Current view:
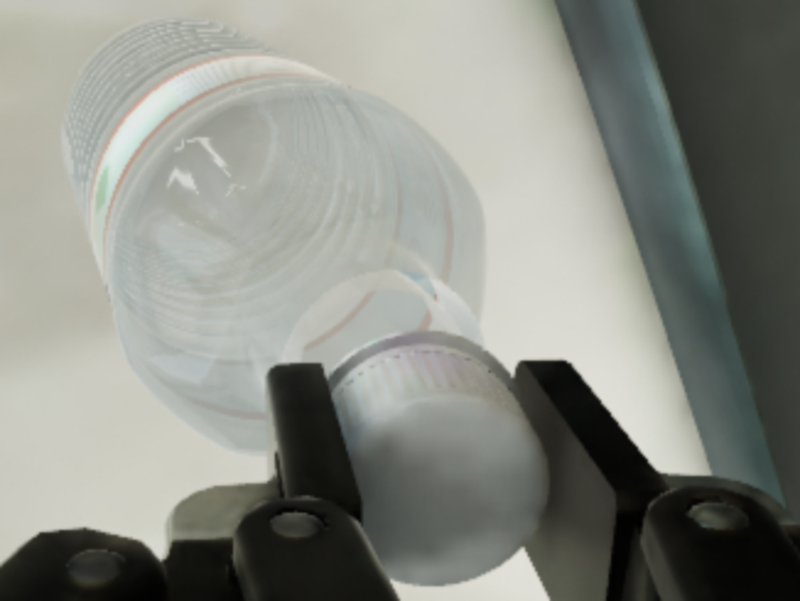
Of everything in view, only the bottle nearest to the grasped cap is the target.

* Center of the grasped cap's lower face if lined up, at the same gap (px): (392, 383)
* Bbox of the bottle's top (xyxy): [297, 289, 468, 454]
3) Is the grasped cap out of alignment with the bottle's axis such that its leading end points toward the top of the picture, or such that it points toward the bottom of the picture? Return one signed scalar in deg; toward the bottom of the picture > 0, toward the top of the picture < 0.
-4
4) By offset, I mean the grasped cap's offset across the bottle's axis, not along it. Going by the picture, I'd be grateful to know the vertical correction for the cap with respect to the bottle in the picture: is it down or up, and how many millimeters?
Up, 6.4 mm
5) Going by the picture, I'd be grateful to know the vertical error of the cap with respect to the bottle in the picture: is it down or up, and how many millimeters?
Down, 6.4 mm
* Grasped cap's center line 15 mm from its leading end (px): (438, 488)
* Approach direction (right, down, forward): [-0.14, -0.26, 0.96]
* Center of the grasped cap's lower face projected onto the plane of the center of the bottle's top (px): (405, 419)
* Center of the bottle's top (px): (383, 373)
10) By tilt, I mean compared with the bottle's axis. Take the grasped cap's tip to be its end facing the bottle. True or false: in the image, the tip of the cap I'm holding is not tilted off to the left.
True
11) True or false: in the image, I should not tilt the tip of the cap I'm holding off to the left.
False
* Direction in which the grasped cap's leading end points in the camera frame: [-0.01, -0.34, 0.94]
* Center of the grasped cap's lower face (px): (414, 429)
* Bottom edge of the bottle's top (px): (380, 455)
